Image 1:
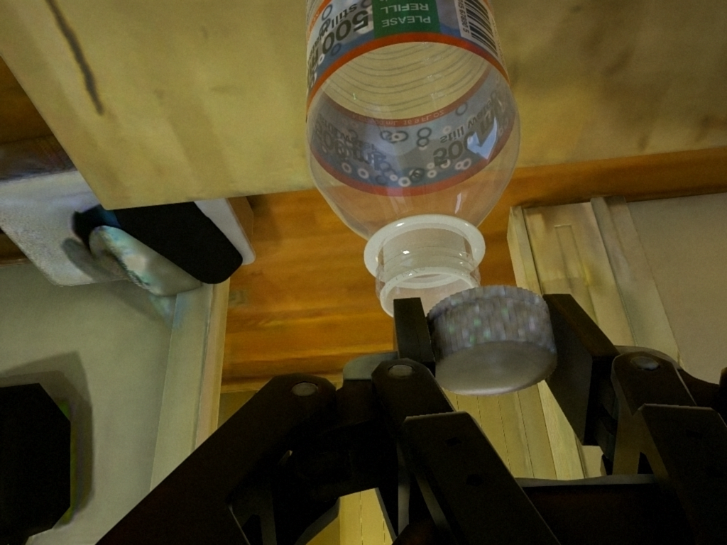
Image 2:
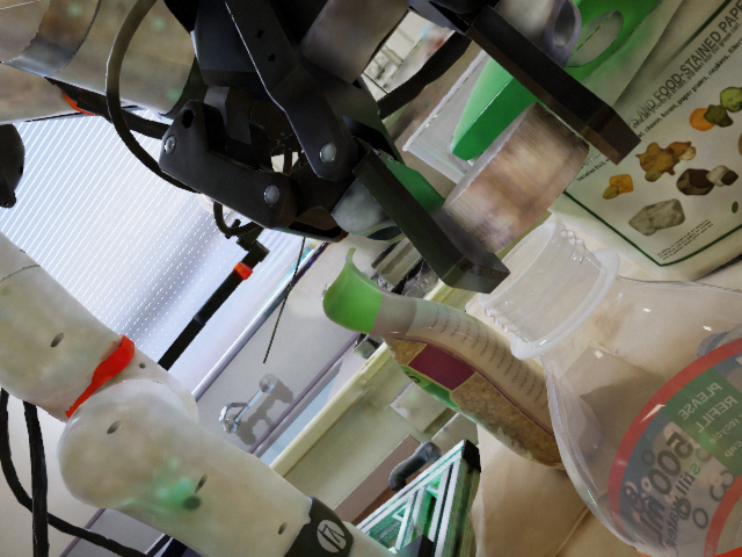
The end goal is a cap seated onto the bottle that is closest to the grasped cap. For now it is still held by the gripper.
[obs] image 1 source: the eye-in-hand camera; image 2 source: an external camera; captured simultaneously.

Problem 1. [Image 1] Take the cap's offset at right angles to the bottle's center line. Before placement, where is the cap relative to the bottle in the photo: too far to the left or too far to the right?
It's too far to the right.
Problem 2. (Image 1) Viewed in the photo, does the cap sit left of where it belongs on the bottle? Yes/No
No
